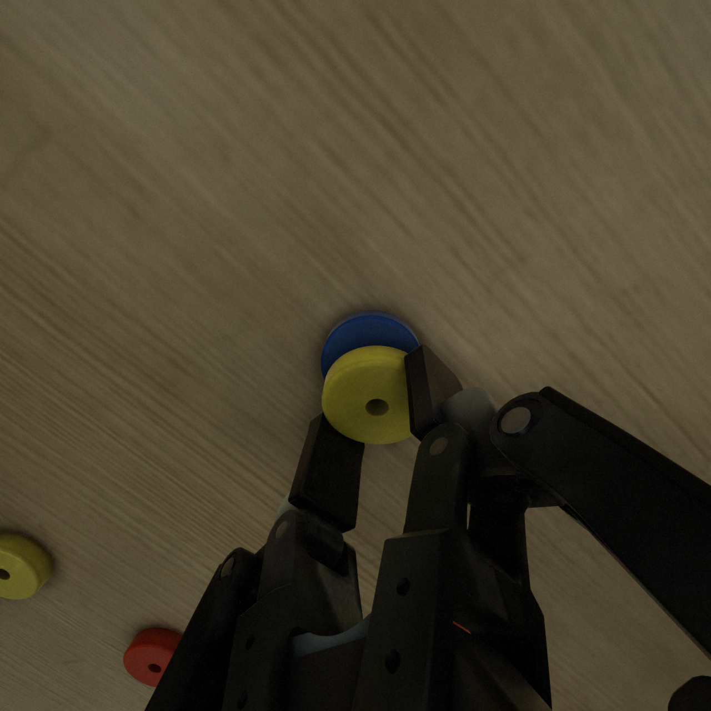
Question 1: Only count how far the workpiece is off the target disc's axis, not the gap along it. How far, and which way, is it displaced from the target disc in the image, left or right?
2.5 mm right
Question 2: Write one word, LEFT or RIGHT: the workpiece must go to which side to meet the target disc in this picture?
LEFT
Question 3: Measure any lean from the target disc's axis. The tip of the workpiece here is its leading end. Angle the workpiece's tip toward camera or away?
away
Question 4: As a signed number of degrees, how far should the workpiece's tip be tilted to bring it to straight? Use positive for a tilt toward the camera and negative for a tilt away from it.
-15°
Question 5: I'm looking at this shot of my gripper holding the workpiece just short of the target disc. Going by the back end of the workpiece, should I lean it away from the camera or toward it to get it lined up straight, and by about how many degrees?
Toward the camera, 15°
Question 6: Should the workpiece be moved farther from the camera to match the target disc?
No
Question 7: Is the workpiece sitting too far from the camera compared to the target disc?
Yes
